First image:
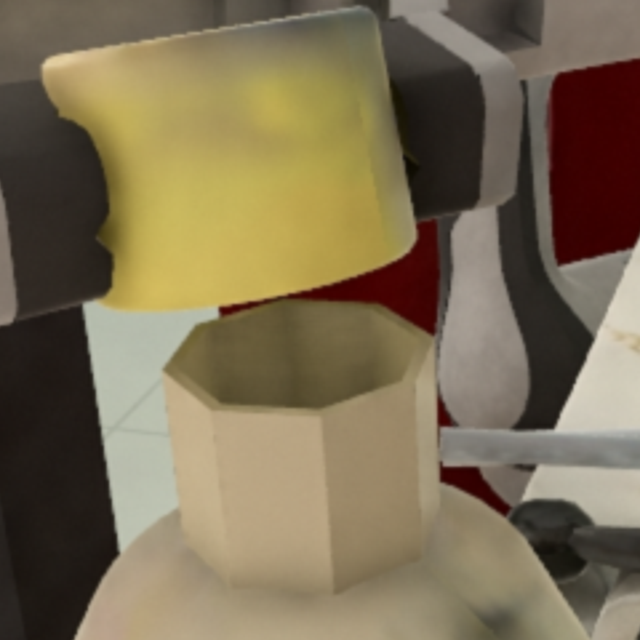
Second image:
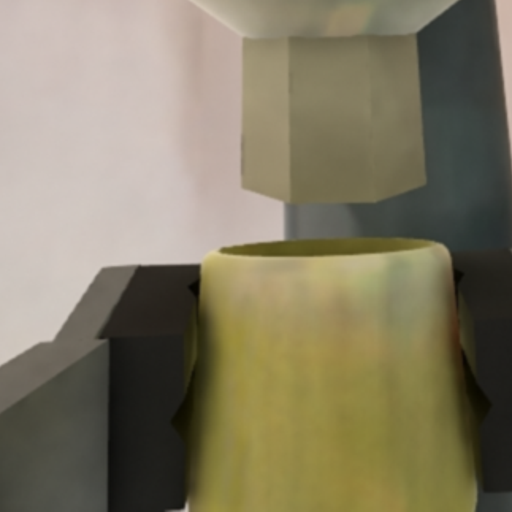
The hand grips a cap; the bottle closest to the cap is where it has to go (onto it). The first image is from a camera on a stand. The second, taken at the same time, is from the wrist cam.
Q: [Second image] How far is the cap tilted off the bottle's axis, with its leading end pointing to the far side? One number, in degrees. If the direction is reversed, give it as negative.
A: 15
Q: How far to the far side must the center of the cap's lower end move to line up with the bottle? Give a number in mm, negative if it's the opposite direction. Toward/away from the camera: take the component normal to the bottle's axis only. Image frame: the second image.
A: 5.4
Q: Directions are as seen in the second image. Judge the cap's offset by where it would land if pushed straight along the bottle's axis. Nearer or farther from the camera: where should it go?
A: farther
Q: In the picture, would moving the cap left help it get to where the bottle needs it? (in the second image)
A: No
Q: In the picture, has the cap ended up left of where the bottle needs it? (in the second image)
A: Yes
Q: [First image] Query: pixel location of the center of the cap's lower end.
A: (258, 273)
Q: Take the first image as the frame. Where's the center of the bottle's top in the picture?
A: (301, 353)
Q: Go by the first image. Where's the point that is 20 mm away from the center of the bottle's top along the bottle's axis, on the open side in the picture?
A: (287, 170)
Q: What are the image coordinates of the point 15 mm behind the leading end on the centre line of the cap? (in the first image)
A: (229, 130)
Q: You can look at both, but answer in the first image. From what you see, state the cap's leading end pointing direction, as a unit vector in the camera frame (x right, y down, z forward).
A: [0.15, 0.96, 0.25]
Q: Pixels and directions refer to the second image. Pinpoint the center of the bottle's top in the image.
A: (333, 176)
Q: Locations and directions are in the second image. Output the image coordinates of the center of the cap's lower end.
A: (325, 246)
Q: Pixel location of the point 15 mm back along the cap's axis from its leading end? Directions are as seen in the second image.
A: (329, 386)
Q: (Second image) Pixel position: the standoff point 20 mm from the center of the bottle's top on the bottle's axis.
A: (338, 328)
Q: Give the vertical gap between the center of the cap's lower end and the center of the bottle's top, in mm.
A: 7.5
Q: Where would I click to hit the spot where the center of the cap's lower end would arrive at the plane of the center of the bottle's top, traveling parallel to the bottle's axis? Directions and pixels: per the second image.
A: (324, 186)
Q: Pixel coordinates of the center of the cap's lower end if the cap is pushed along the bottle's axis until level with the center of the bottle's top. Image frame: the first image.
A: (264, 338)
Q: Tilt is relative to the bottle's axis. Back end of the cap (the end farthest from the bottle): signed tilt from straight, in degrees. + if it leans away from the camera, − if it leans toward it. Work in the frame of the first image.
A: 14°
